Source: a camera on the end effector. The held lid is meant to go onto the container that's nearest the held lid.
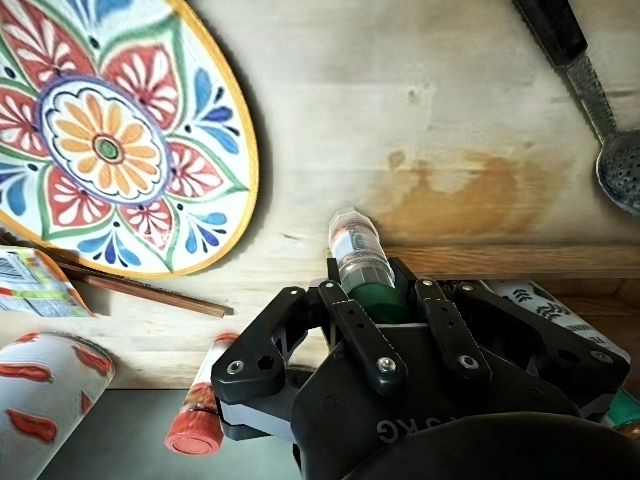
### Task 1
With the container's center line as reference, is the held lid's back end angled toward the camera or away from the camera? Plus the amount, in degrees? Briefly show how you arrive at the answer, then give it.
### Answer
If it were straight, the held lid would be seen about 47° from end-on
It's seen about 48° from end-on
Its back end leans 48 - 47 = 1° away from the camera, so its leading end points toward the camera
Answer: away, 1°
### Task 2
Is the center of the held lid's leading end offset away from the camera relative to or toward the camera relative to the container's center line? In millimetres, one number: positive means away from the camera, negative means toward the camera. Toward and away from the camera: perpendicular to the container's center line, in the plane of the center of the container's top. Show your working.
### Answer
Leading end at [371, 308], container at [370, 301]
Gap along the axis ≈ 2.9 mm
Pushed straight on, it lands at [370, 304]
Its miss has a component of 2.7 px away from the camera
Scale that way ≈ 1.17 px/mm
Offset = 2.7 / 1.17 = 2.3 mm
Answer: 2.3
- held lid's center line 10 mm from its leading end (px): [375, 321]
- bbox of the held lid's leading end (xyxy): [339, 283, 404, 329]
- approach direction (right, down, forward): [-0.01, -0.48, 0.87]
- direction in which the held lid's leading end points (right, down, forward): [0.00, -0.50, 0.87]
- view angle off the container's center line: 46°
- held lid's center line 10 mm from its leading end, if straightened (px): [375, 321]
